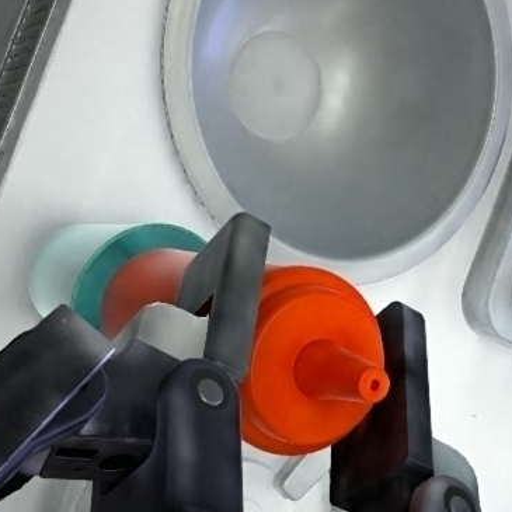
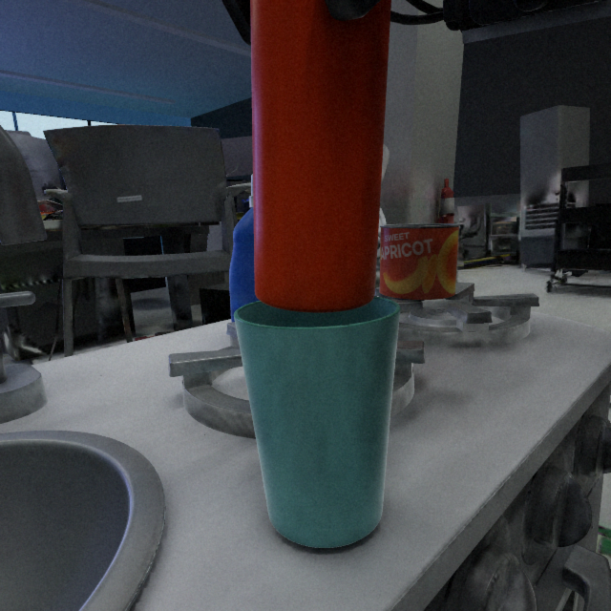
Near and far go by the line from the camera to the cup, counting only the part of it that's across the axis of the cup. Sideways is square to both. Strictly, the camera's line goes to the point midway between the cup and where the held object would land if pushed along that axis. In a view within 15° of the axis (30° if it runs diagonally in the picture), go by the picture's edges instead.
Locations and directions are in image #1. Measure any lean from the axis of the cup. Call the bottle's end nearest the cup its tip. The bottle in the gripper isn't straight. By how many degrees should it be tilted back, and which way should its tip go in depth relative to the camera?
7°, tip toward the camera
